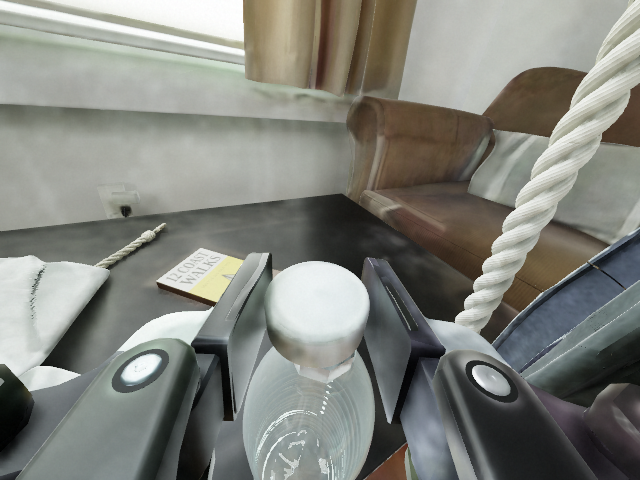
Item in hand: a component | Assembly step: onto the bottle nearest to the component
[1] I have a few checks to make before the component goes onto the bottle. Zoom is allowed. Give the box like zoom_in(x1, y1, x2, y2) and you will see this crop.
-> zoom_in(230, 260, 390, 420)
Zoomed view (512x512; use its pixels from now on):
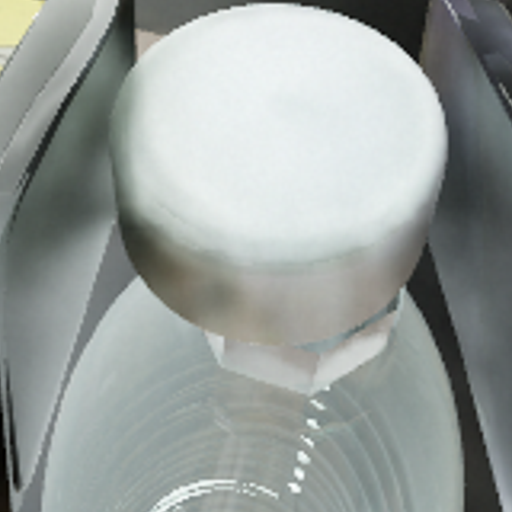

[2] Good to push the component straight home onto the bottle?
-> No. Tilt the component's top 3 degrees to the right, pivoting on its leading end. Move the component 3 mm to the right and 3 mm further from the camera. Then guide it straight on.

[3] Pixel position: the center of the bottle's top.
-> [299, 236]

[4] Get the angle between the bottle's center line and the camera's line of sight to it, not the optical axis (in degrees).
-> 34 degrees

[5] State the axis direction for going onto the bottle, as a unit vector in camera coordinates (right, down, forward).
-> [-0.11, 0.83, 0.55]

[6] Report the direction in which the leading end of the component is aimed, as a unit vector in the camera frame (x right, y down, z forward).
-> [-0.05, 0.83, 0.56]

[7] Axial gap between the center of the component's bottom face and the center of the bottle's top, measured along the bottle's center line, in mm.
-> 11 mm

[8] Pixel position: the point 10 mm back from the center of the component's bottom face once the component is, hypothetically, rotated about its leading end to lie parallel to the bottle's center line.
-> [285, 117]

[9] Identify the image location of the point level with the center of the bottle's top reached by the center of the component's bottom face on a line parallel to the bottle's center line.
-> [264, 253]
